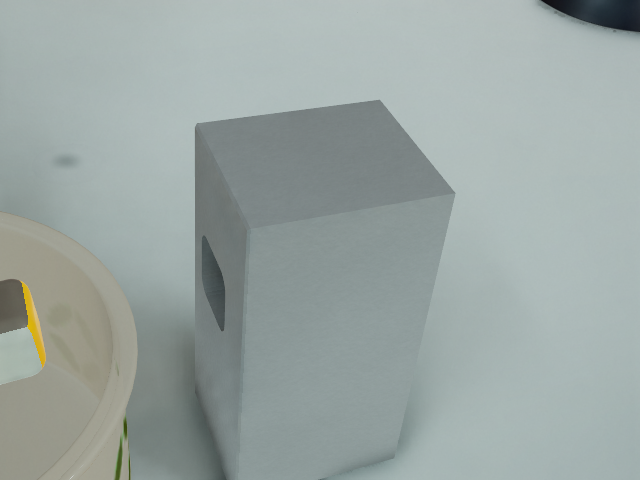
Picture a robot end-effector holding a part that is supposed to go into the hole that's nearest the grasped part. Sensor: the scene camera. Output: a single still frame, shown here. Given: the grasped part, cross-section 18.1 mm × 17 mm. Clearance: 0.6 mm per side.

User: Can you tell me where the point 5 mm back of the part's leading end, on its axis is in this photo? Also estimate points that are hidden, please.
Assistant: [14, 328]

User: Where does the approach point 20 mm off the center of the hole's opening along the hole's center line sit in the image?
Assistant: [127, 299]

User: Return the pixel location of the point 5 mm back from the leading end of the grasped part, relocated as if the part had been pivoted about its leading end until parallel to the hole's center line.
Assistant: [13, 327]

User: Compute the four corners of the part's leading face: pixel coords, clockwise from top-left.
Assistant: [25, 273], [40, 321], [50, 372], [35, 324]

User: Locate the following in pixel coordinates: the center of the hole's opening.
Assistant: [212, 283]

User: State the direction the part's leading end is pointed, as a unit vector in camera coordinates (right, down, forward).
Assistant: [0.94, -0.24, 0.26]

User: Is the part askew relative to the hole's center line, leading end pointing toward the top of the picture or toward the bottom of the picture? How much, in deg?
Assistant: Up, 3°

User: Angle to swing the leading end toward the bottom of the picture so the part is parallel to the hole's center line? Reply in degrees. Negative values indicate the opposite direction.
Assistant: 3

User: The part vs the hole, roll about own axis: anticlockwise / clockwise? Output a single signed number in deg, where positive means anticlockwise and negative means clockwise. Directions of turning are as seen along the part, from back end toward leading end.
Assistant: 0

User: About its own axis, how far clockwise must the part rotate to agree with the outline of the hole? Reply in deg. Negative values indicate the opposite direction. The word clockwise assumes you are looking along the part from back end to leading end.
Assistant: 0

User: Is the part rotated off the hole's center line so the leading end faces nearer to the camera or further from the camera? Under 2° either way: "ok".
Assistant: Nearer

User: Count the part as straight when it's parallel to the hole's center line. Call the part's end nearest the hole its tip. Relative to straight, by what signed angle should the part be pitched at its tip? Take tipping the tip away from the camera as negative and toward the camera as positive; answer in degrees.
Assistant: -4°

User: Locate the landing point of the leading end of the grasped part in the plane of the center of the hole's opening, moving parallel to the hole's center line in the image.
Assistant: [216, 288]

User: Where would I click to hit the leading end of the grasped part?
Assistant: [37, 322]

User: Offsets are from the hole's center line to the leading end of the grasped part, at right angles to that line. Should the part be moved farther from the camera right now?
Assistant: Yes

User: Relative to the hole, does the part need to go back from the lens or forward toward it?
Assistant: Back from the lens, 2.3 mm.
